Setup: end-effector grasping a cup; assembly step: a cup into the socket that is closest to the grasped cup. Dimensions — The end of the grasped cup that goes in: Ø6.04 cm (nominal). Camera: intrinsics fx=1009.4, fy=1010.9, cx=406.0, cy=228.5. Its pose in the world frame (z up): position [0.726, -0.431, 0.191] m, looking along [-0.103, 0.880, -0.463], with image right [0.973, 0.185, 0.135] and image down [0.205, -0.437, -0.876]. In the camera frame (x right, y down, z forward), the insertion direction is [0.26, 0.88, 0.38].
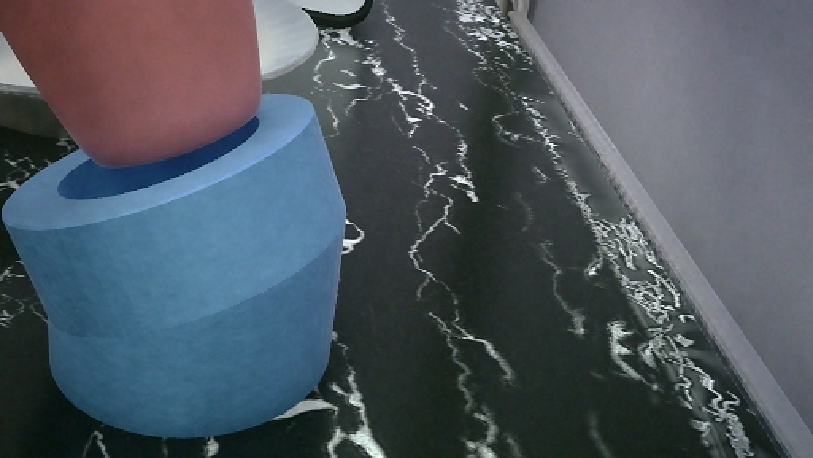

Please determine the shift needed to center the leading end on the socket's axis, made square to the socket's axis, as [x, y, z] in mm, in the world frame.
[-4.8, -5.6, -2.1]

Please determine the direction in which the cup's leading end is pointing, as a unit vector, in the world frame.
[0.40, 0.00, -0.92]

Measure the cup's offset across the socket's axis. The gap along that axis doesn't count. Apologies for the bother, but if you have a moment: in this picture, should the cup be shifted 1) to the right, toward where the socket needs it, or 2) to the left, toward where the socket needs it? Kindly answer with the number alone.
2

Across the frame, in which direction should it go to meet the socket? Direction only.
left

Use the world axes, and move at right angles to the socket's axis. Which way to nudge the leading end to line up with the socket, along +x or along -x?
-x

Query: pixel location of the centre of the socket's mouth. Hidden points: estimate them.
x=159, y=153

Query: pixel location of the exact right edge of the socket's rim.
x=258, y=118

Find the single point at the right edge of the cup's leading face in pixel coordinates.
x=260, y=107

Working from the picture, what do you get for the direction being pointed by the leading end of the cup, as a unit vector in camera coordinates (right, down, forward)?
[0.26, 0.88, 0.38]

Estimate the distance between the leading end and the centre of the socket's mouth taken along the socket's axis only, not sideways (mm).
2.4

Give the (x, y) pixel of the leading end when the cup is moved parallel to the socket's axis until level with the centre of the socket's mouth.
x=182, y=142

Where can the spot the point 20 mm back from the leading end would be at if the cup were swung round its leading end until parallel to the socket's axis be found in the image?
x=155, y=71

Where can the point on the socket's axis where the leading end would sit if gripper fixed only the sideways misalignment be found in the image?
x=156, y=145

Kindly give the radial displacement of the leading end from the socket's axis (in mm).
7.7
